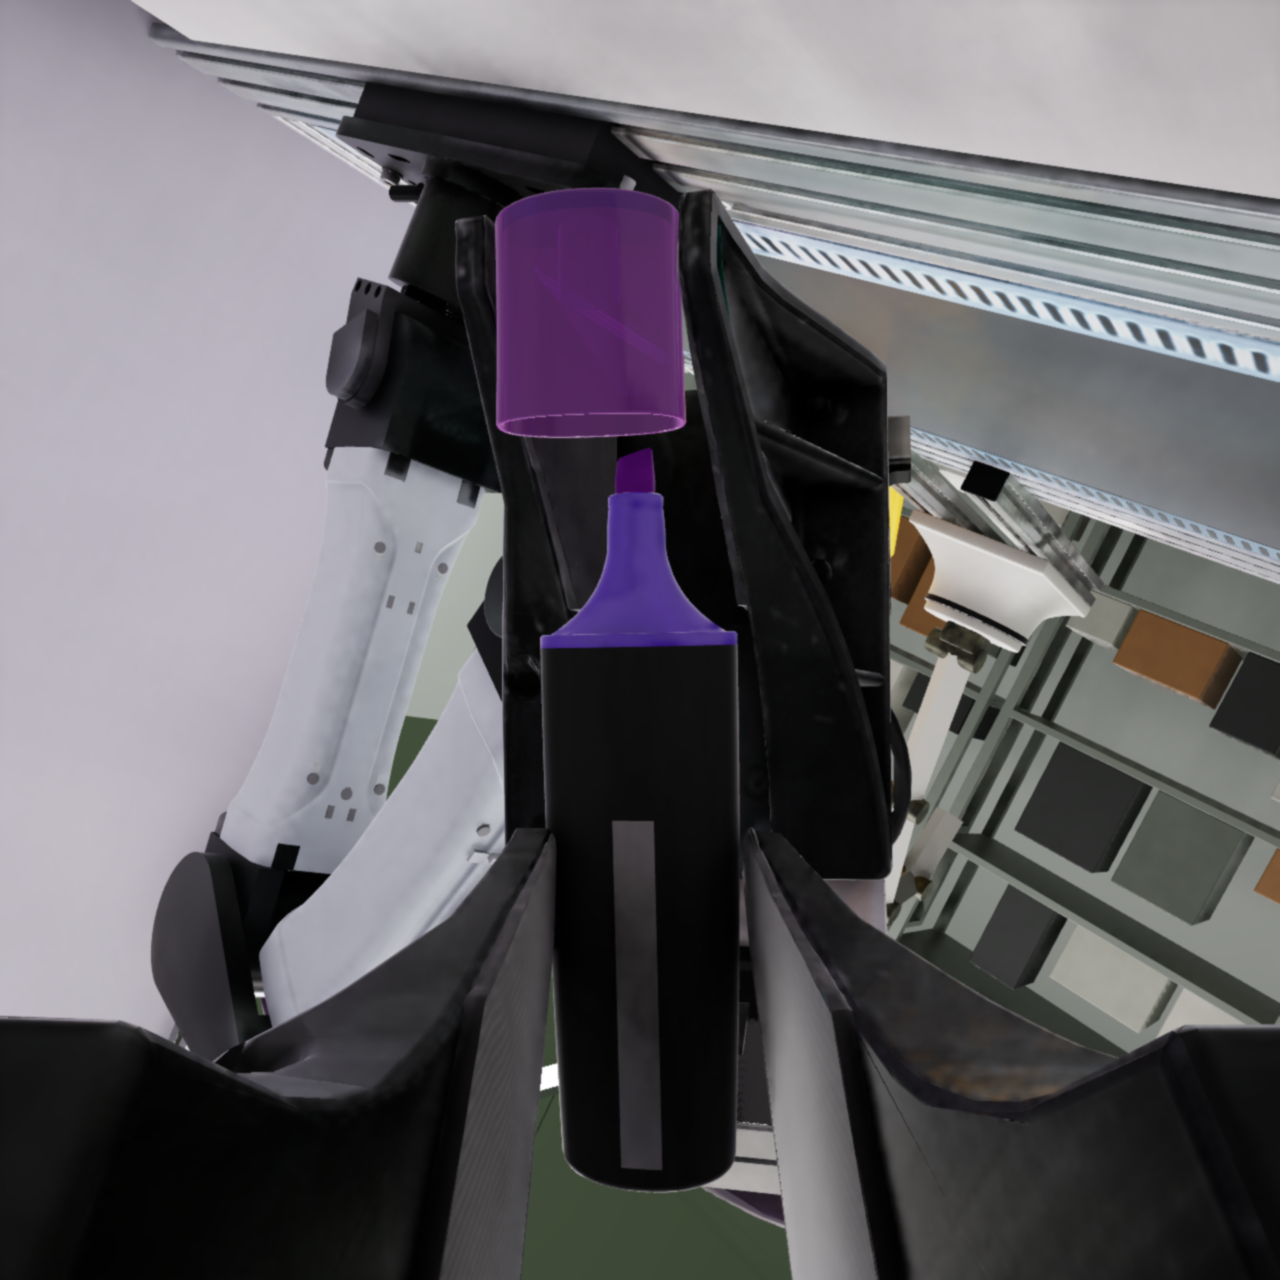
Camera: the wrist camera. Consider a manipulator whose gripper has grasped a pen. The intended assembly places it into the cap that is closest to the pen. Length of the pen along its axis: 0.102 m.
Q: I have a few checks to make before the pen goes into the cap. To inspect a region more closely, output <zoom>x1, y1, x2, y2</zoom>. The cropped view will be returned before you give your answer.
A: <zoom>370, 280, 880, 790</zoom>
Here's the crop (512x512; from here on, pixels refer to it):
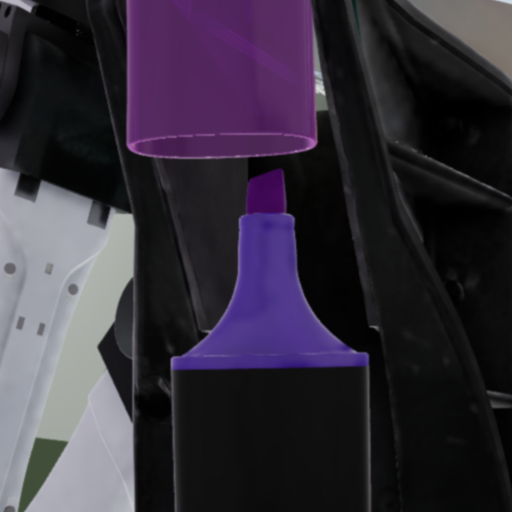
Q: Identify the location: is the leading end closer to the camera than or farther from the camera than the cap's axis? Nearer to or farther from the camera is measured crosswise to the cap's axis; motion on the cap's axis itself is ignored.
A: closer
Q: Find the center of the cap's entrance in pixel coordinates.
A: [222, 146]
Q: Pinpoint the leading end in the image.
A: [266, 169]
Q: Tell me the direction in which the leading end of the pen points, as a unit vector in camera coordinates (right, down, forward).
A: [-0.02, -1.00, 0.00]
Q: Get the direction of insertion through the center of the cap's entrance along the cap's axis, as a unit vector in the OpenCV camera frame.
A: [-0.02, -1.00, 0.00]
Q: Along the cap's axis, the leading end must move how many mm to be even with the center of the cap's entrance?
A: 3.8 mm
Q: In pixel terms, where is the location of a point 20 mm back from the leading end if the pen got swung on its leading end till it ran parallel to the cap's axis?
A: [268, 312]
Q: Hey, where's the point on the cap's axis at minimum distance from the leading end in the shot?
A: [222, 173]
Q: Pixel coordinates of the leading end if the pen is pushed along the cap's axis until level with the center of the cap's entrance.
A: [265, 141]
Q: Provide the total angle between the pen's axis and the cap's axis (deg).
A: 0
